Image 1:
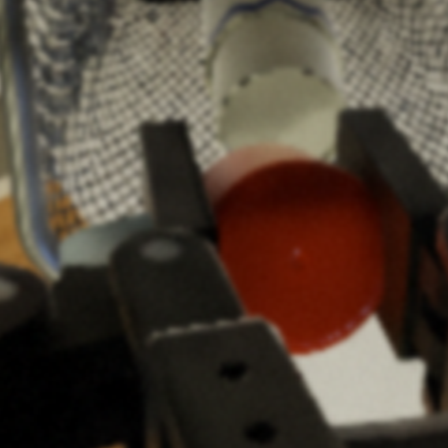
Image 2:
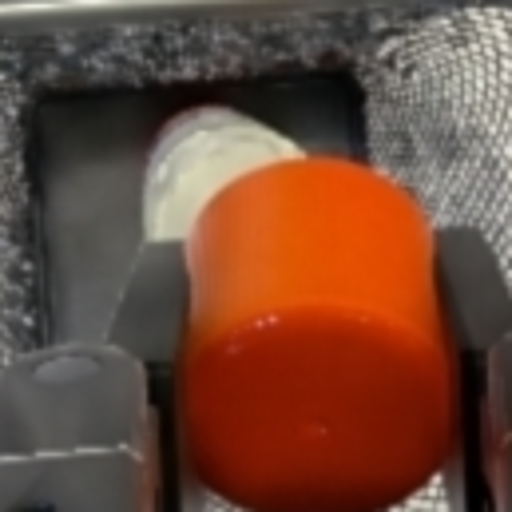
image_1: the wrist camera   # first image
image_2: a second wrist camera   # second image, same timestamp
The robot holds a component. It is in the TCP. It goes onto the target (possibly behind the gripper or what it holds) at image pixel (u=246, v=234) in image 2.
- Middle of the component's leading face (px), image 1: (266, 231)
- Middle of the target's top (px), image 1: (282, 126)
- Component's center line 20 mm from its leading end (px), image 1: (292, 254)
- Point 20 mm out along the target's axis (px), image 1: (291, 191)
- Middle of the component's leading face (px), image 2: (309, 263)
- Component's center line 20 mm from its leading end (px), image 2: (315, 393)
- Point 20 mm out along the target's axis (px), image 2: (259, 257)
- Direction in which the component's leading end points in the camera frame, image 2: [0.00, -0.44, 0.90]
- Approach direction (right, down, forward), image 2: [-0.10, 0.02, 0.99]
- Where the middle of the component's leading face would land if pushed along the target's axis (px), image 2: (280, 227)
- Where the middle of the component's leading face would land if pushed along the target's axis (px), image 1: (256, 129)

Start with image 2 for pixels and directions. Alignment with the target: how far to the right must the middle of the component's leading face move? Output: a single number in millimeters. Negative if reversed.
-4.5

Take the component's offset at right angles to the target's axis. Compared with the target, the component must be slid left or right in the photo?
Left

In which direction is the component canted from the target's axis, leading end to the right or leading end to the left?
Right

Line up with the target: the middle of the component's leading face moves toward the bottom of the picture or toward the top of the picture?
Down

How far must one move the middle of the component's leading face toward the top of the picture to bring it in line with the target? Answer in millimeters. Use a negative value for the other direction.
-0.8

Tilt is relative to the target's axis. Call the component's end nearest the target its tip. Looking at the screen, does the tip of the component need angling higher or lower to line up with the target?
Lower

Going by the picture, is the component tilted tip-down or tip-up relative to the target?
tip-up

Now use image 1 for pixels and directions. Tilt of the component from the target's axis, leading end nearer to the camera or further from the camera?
Further

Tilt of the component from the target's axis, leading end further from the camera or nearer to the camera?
Further
